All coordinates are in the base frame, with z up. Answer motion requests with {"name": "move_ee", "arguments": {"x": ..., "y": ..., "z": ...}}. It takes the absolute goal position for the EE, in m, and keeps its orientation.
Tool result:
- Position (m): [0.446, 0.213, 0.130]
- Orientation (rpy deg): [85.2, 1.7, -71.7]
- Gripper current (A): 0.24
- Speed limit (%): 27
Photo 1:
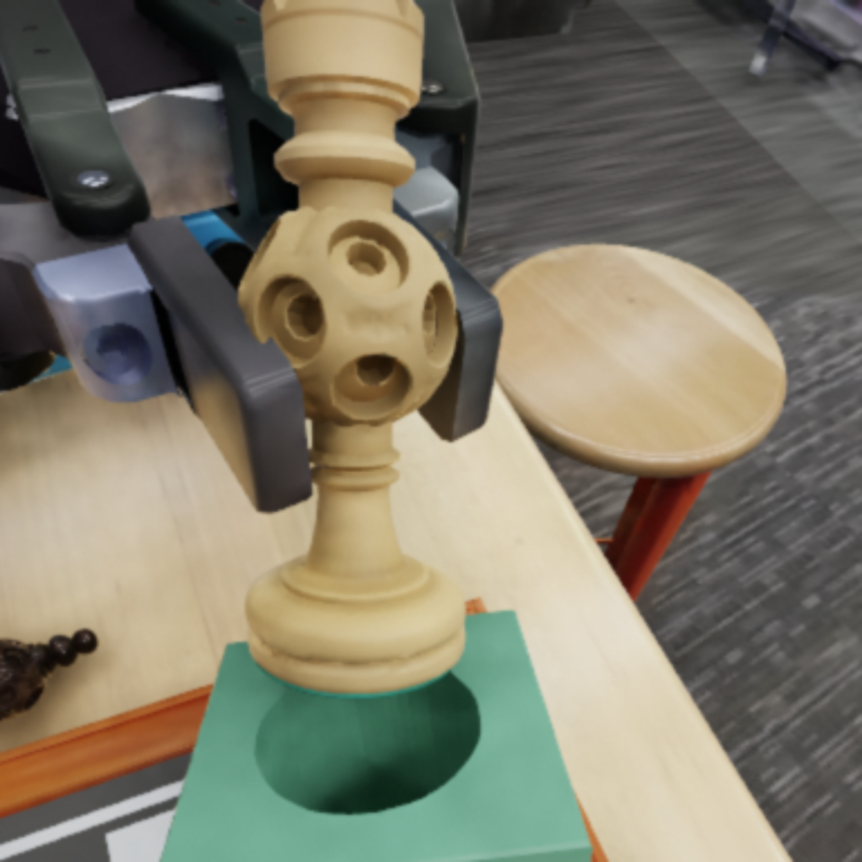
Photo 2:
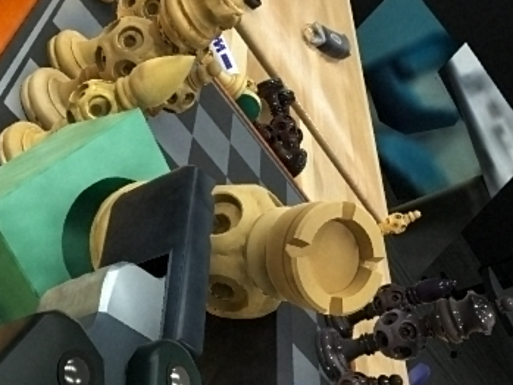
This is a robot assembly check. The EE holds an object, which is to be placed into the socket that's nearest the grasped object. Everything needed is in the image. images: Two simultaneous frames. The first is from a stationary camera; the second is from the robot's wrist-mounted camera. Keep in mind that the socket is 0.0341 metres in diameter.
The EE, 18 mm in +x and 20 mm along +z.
{"name": "move_ee", "arguments": {"x": 0.464, "y": 0.213, "z": 0.150}}
